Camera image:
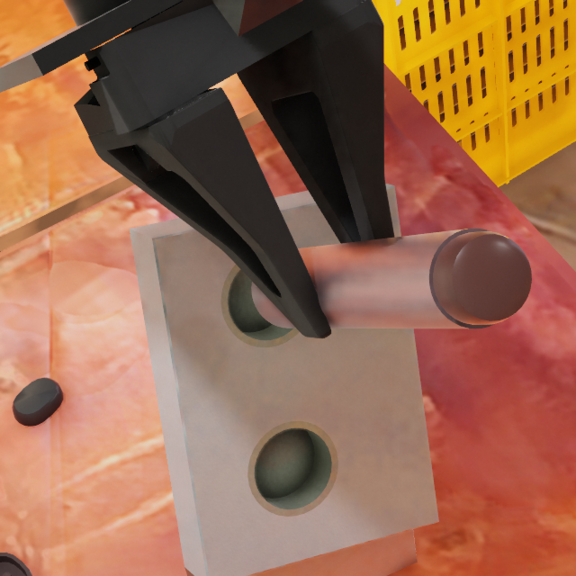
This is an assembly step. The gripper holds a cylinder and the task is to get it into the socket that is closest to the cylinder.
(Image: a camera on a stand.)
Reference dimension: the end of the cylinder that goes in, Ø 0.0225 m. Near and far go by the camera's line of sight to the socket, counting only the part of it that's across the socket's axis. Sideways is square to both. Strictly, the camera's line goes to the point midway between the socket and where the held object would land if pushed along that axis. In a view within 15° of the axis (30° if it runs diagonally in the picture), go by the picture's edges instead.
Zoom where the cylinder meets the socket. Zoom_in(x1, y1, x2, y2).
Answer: zoom_in(150, 130, 440, 420)
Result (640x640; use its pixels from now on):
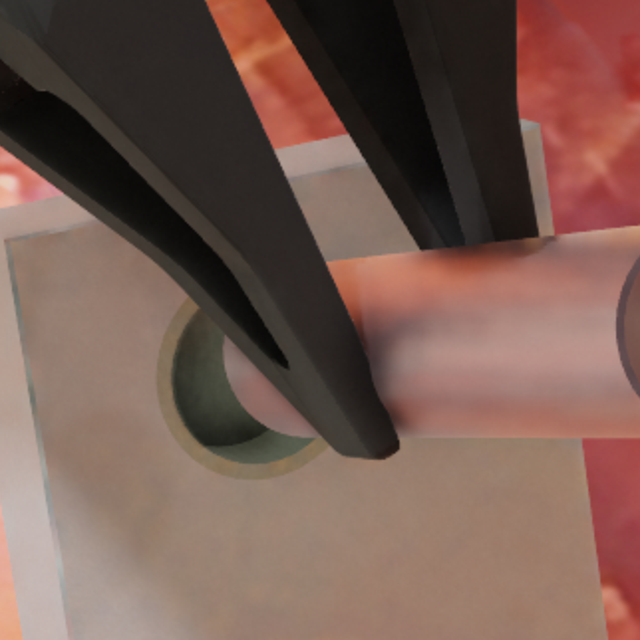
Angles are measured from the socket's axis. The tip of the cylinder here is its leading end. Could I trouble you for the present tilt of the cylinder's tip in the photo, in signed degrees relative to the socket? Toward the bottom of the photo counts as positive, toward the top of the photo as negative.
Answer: +8°
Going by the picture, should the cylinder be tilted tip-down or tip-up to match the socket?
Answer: tip-up
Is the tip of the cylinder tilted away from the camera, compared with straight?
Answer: Yes
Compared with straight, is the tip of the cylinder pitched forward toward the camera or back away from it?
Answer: The tip is pitched back away from the camera.
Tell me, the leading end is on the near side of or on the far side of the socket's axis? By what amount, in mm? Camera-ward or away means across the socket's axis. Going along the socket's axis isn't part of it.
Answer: 5.9 mm to the near side
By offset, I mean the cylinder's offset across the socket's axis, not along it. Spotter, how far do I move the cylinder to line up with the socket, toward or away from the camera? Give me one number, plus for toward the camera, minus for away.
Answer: -5.9 mm
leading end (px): [305, 351]
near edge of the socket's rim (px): [179, 337]
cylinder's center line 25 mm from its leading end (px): [368, 347]
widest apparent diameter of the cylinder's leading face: 172 px
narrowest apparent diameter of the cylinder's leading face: 163 px
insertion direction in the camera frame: [-0.38, -0.16, 0.91]
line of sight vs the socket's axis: 24 degrees
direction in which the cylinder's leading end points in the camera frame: [-0.31, 0.02, 0.95]
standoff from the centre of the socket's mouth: 24.7 mm
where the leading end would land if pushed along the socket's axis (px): [237, 322]
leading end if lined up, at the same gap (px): [329, 401]
